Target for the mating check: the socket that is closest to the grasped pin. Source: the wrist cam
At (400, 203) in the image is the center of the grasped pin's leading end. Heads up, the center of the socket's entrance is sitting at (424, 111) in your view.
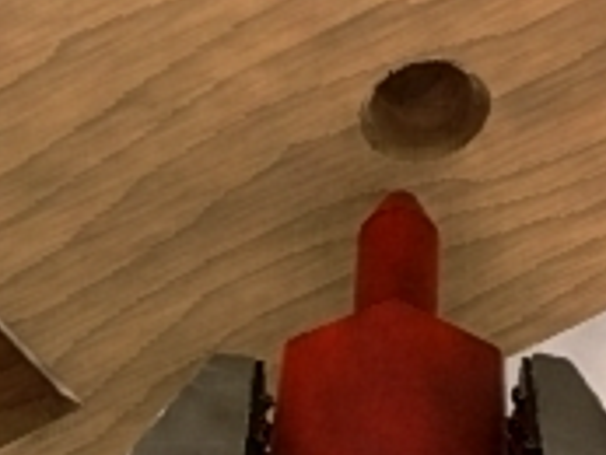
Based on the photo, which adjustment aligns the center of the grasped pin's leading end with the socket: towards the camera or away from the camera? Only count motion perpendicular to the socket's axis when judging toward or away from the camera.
towards
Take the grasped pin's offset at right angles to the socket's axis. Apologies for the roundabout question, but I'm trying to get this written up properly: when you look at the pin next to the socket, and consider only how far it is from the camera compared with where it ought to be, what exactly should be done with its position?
Move it closer to the camera
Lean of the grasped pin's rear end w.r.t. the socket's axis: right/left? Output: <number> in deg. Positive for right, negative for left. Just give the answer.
-11.3
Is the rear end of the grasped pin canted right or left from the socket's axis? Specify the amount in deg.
11.3° left
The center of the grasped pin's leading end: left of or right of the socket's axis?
left
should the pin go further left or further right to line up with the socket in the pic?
further right
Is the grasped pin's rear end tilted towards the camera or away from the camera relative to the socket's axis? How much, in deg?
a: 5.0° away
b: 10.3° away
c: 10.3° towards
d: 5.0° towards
d
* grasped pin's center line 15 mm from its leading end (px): (395, 322)
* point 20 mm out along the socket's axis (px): (474, 274)
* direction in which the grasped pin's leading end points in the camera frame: [0.02, -0.60, 0.80]
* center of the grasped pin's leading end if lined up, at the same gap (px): (427, 121)
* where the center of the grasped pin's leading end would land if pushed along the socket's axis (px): (397, 192)
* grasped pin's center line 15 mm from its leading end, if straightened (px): (434, 326)
